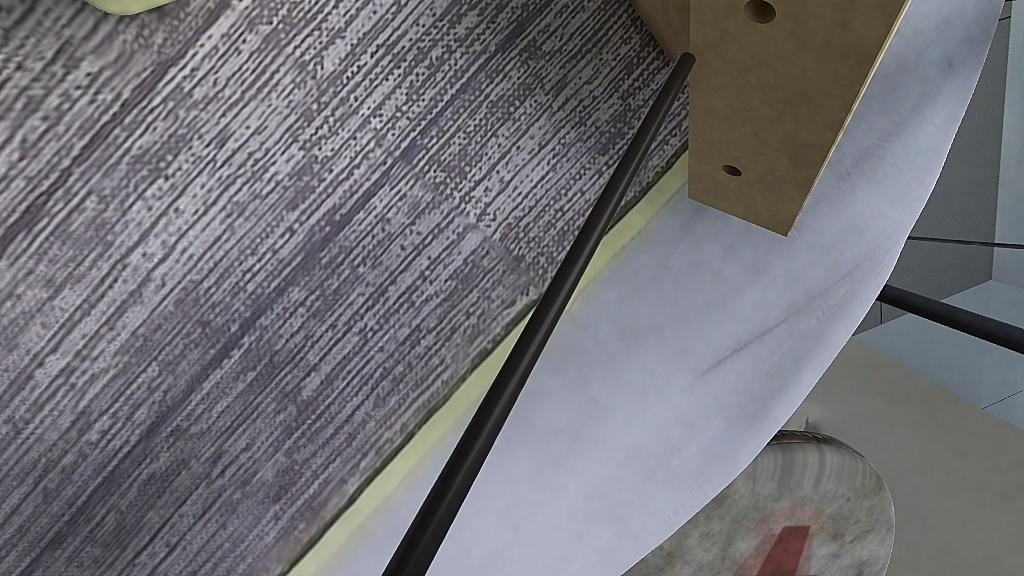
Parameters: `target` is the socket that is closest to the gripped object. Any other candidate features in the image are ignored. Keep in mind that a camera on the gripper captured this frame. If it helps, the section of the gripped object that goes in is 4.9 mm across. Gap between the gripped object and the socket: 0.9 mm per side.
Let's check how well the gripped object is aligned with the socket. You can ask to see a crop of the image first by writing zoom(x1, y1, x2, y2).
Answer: zoom(620, 0, 800, 180)
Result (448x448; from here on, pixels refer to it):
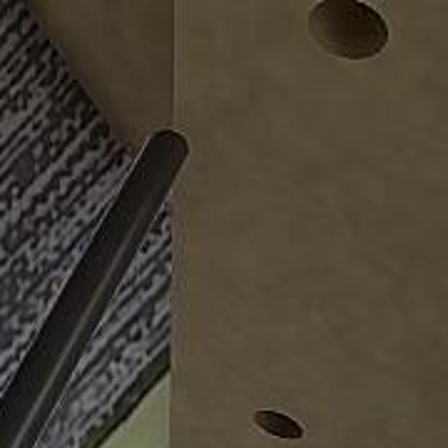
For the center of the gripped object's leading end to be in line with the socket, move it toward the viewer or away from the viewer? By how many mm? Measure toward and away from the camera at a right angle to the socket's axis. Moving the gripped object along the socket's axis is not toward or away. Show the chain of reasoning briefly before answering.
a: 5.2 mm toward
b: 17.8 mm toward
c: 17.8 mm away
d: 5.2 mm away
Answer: Leading end at (172, 139), socket at (347, 29)
Gap along the axis ≈ 11.8 mm
Pushed straight in, it lands at (236, 25)
Its miss has a component of 43.9 px away from the viewer
Scale that way ≈ 8.52 px/mm
Offset = 43.9 / 8.52 = 5.2 mm
So: a
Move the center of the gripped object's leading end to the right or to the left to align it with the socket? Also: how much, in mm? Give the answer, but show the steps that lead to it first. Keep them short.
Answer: Leading end at (172, 139), socket at (347, 29)
Gap along the axis ≈ 11.8 mm
Pushed straight in, it lands at (236, 25)
Its miss has a component of 98.2 px to the left
Scale that way ≈ 12.03 px/mm
Offset = 98.2 / 12.03 = 8.2 mm
So: 8.2 mm right
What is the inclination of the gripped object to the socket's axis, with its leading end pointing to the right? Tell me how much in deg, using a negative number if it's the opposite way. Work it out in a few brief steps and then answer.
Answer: Leading end at (172, 139)
30 mm back along its center line: (7, 439)
If it were straight, that would be at (4, 437)
The difference has a component of 3.4 px to the right
At about 11.98 px/mm, that's 3.4 / 11.98 = 0.3 mm
Its tail end leans asin(0.3 / 30) = 1° that way, so its leading end points to the left
So: -1
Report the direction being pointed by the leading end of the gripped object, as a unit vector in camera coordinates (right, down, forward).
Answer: [0.49, -0.87, 0.08]
